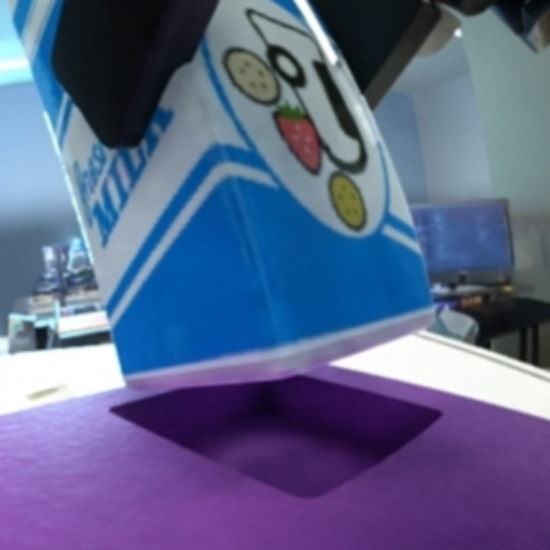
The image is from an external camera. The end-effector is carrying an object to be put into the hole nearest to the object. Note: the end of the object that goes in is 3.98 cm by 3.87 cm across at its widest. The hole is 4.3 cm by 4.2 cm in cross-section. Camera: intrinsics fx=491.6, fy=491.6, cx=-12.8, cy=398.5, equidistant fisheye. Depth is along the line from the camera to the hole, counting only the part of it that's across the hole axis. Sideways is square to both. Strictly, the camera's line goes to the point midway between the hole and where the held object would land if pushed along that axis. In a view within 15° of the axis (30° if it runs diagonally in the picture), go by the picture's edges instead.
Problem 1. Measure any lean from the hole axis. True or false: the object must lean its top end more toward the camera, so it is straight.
True
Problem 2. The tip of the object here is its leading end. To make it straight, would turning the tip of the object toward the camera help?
No
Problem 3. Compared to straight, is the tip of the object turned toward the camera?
Yes
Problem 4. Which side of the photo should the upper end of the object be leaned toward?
The right.
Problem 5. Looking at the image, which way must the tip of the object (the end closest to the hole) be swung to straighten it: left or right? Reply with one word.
left
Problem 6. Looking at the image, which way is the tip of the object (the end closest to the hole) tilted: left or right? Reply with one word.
right
